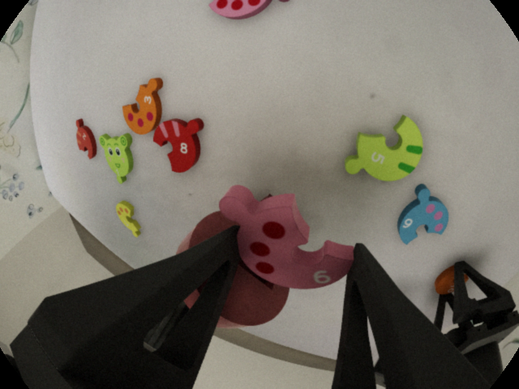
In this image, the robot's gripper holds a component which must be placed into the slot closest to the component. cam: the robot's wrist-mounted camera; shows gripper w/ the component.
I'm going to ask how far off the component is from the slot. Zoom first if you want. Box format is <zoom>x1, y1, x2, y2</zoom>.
<zoom>120, 159, 350, 389</zoom>
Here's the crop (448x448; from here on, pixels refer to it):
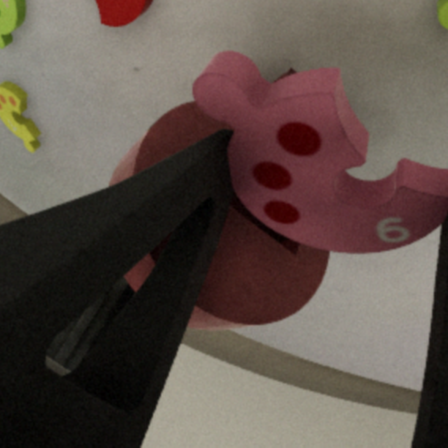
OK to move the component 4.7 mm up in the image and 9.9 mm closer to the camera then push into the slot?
No. That move goes the wrong way. Turn the component 2.1° clockwise, as seen from its tail end. Move the component 4.7 mm up in the image and 9.9 mm farther from the camera. Then push it straight in.
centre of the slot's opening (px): [247, 203]
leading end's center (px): [269, 211]
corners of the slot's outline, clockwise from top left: [196, 146], [302, 233], [295, 255], [183, 167]
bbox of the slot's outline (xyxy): [183, 146, 302, 255]
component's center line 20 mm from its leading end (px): [326, 183]
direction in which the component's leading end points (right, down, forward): [-0.63, 0.53, 0.56]
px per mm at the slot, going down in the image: 3.3
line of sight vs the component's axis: 44.4°
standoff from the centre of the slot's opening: 16.5 mm
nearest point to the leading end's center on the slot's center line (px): [283, 184]
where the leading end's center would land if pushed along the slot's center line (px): [231, 229]
